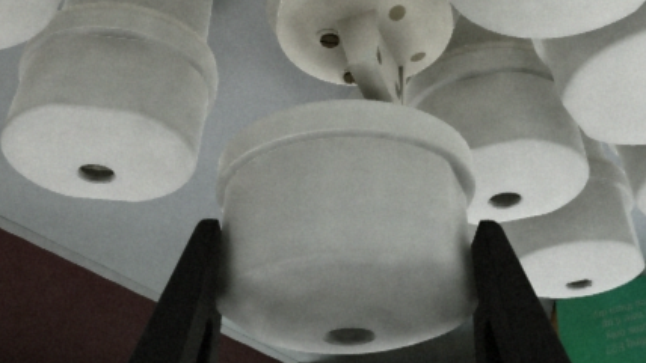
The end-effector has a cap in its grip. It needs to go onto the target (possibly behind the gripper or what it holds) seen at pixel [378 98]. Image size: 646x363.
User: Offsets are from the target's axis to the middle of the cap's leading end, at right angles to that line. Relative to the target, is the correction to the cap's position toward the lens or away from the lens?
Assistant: Away from the lens
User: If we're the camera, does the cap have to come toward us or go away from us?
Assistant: away from us
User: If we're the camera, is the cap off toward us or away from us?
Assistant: toward us
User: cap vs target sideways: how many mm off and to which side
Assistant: 7.3 mm, left
